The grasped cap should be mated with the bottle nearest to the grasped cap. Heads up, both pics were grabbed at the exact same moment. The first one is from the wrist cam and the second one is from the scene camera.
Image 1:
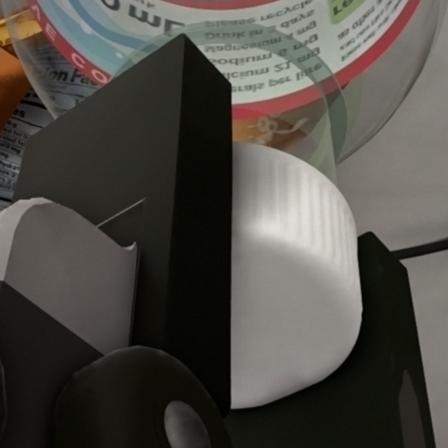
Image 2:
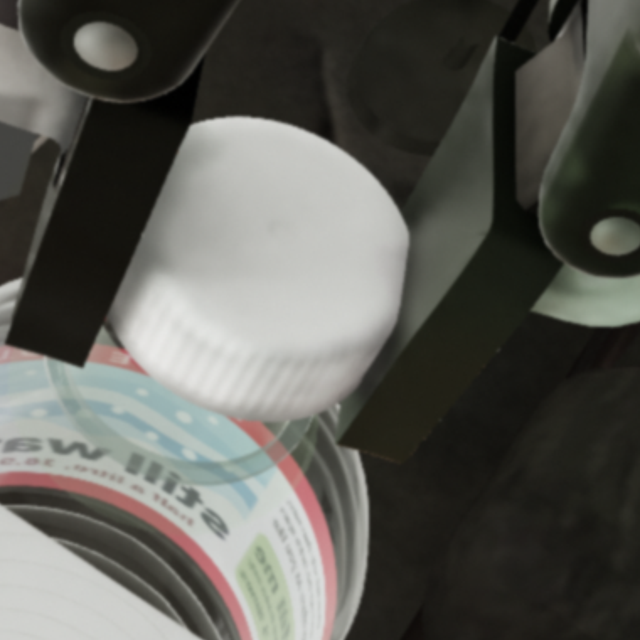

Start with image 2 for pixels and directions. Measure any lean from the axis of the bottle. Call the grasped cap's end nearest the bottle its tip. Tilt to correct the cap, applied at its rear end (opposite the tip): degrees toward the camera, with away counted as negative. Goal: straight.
-1.5°
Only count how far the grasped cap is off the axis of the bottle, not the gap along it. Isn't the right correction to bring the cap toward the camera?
No
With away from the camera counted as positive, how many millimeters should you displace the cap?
1.4 mm
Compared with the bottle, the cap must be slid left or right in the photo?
Left
